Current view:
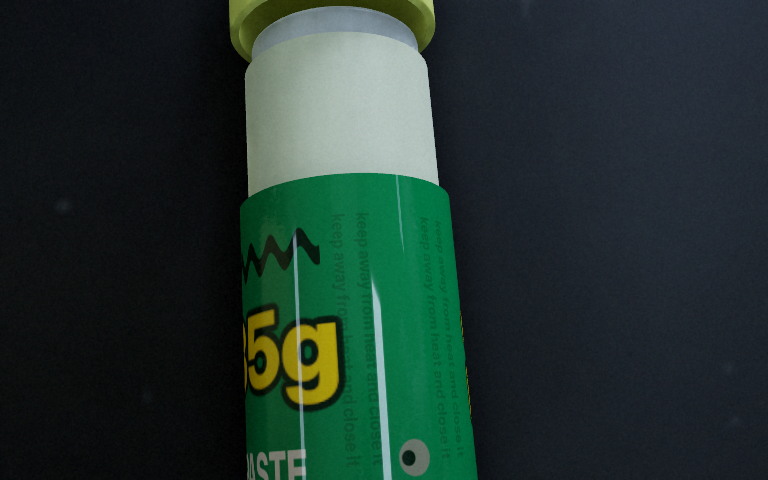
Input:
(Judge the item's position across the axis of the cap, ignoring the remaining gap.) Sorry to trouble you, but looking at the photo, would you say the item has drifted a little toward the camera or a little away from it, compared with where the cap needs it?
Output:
away
